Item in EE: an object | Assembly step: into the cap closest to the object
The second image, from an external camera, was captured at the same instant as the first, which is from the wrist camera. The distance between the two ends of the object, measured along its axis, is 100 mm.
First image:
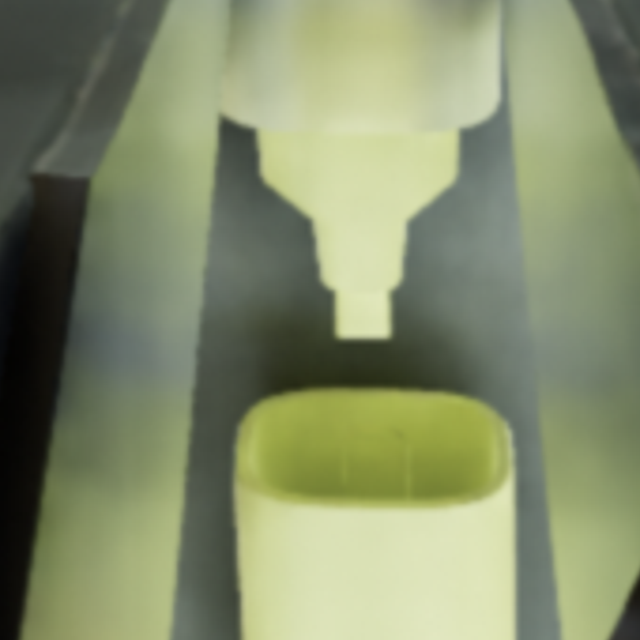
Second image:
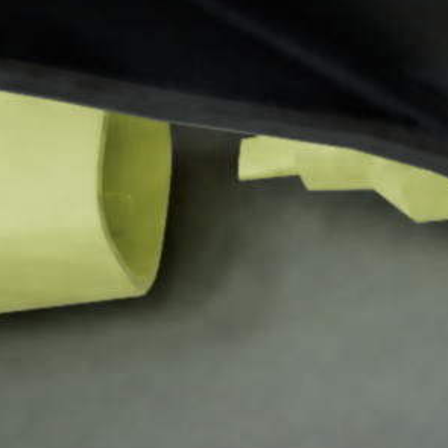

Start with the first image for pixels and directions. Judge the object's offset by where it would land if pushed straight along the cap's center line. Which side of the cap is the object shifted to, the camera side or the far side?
The far side, 1.7 mm.
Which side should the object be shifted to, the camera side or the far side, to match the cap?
The camera side, 1.7 mm.
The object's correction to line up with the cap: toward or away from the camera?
Toward
